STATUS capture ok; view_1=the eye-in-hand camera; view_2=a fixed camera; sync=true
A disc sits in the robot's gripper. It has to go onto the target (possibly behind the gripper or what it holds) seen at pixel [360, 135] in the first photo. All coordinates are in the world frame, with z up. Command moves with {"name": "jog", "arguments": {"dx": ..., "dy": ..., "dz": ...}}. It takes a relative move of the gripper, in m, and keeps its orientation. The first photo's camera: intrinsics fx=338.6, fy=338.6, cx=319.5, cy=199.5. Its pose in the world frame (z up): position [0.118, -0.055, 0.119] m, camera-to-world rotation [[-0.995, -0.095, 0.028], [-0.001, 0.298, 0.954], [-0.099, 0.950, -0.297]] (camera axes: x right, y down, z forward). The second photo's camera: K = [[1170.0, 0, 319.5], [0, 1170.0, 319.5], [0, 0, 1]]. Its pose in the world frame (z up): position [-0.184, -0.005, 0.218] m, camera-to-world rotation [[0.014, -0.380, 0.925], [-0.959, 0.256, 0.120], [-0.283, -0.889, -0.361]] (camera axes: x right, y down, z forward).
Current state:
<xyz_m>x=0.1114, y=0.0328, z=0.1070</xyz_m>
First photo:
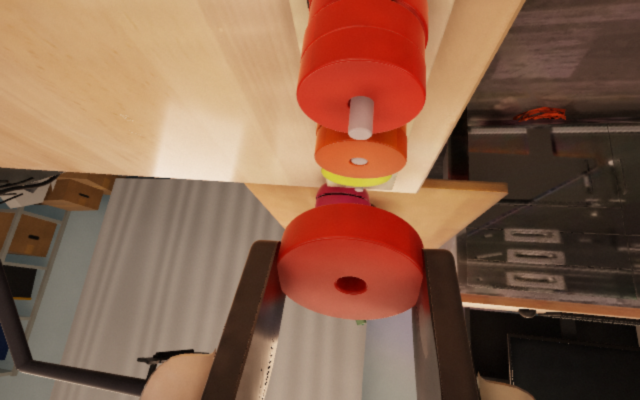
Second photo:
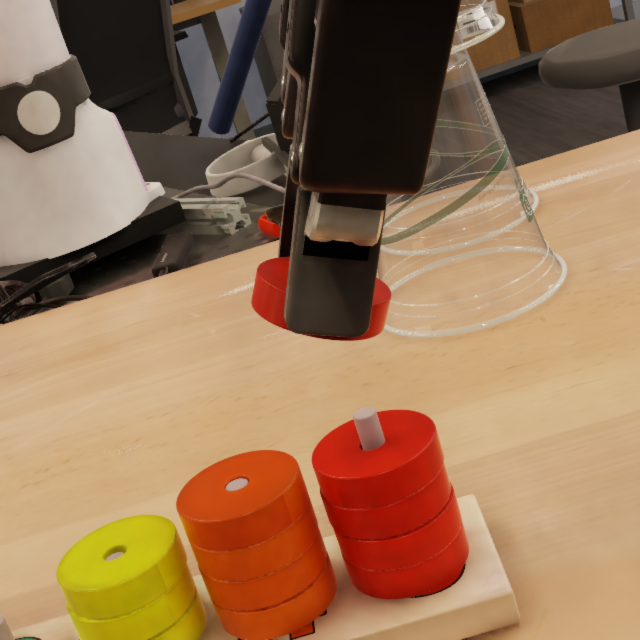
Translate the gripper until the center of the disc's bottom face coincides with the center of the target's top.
{"name": "jog", "arguments": {"dx": 0.0001, "dy": -0.0040, "dz": -0.0321}}
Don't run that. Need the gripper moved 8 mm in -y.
{"name": "jog", "arguments": {"dx": 0.0000, "dy": -0.0080, "dz": 0.0000}}
